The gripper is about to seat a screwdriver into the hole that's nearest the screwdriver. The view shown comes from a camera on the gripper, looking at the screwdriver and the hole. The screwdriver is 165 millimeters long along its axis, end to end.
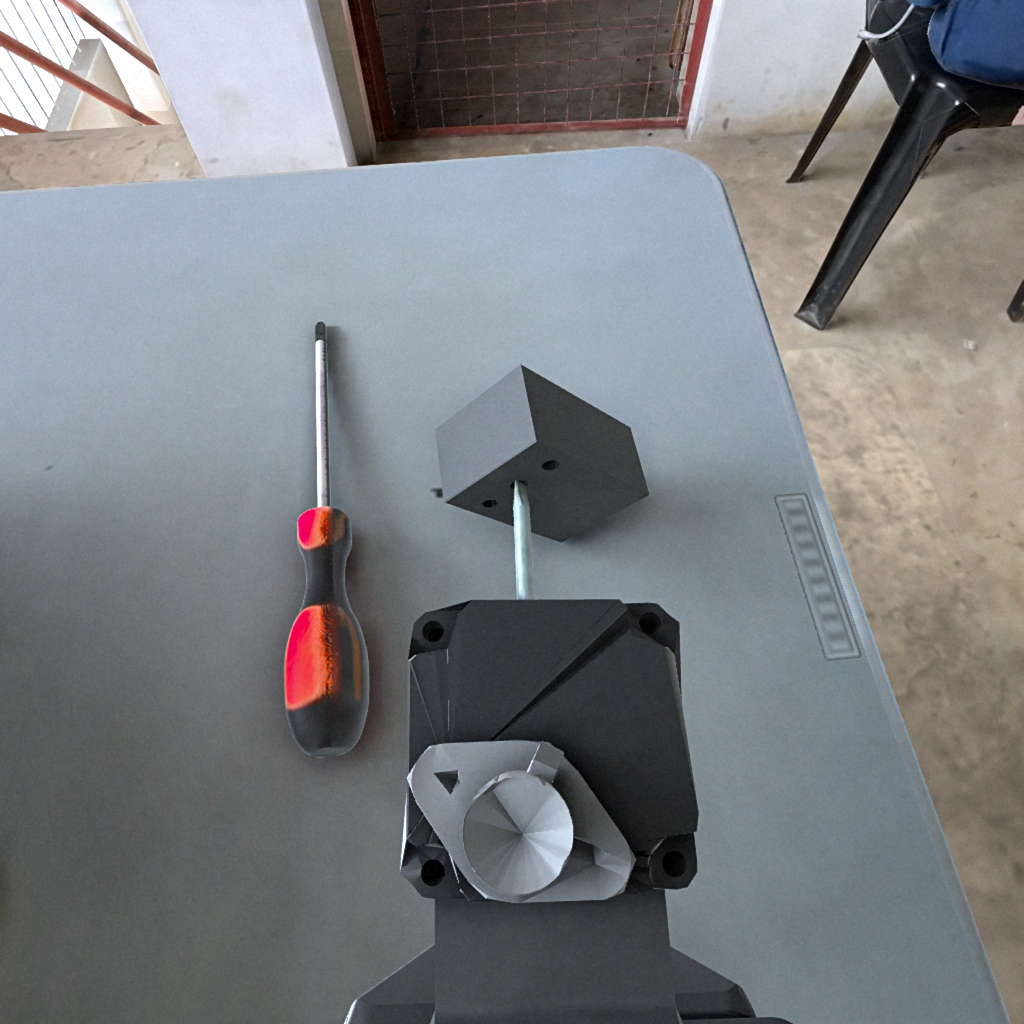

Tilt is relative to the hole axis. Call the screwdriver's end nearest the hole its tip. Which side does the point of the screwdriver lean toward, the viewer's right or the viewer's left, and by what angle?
The viewer's right, 6°

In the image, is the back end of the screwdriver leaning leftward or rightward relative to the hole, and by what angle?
Leftward, 6°

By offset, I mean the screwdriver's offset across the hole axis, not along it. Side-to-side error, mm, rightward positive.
0.6 mm

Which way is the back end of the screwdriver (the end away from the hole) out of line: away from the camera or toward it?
Toward it

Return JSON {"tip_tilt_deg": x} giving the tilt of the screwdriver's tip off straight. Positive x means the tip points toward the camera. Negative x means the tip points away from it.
{"tip_tilt_deg": -11}

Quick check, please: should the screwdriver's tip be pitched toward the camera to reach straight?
Yes

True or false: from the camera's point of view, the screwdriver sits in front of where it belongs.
True

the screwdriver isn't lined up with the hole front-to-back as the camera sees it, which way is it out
forward, toward the camera

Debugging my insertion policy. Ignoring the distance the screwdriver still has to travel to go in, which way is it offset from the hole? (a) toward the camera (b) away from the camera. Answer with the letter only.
a
